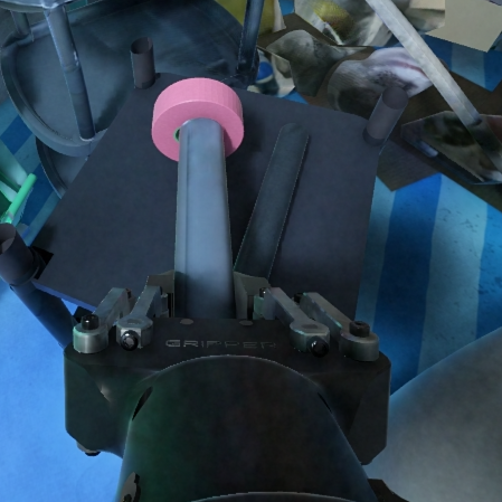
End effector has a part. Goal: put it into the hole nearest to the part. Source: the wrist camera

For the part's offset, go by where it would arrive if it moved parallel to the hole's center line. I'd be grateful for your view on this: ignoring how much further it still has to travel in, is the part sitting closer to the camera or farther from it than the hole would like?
closer
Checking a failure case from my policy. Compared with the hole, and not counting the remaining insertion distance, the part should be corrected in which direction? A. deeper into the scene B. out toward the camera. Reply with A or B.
A
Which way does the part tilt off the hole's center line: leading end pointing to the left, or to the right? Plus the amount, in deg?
Left, 1°
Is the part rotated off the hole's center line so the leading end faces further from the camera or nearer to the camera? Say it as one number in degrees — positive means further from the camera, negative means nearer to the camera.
9
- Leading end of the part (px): [201, 130]
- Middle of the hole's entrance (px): [197, 135]
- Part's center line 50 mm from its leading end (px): [201, 174]
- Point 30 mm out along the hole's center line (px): [197, 164]
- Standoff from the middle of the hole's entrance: 5 mm
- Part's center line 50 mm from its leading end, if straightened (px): [201, 181]
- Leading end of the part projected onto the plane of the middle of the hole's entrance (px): [201, 126]
